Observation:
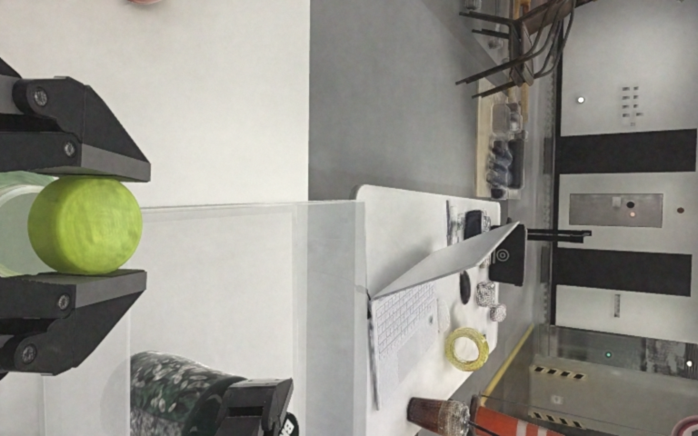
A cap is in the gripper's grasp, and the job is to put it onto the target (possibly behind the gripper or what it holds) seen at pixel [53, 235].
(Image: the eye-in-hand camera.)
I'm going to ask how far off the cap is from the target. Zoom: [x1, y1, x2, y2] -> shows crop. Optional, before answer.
[0, 110, 180, 290]
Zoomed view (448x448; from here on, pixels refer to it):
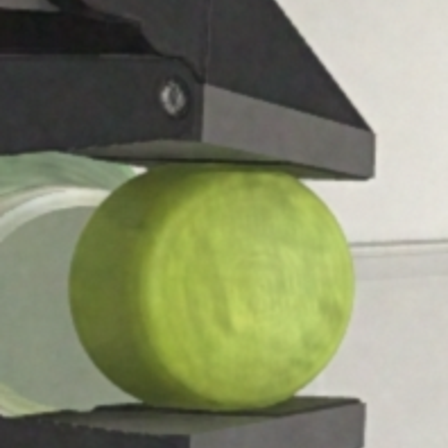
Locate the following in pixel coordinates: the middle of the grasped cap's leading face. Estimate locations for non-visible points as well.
x=196, y=286
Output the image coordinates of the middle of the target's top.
x=134, y=311
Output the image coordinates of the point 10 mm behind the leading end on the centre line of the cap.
x=251, y=286
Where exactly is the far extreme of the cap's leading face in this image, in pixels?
x=302, y=295
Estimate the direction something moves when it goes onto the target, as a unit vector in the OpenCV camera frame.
[-0.87, -0.03, 0.49]
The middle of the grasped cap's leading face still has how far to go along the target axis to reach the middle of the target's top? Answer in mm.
4.0 mm
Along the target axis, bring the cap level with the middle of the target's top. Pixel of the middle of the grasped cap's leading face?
x=178, y=285
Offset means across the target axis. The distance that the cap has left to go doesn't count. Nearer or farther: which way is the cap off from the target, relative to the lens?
Farther
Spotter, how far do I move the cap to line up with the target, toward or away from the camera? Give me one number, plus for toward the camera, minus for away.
+4.9 mm
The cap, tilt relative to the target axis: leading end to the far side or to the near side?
Near side
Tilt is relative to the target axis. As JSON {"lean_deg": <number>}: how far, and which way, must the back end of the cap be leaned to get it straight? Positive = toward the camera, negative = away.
{"lean_deg": 5.1}
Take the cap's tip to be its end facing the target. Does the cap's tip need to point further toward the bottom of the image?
No
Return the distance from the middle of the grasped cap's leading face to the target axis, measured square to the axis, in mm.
6.1 mm
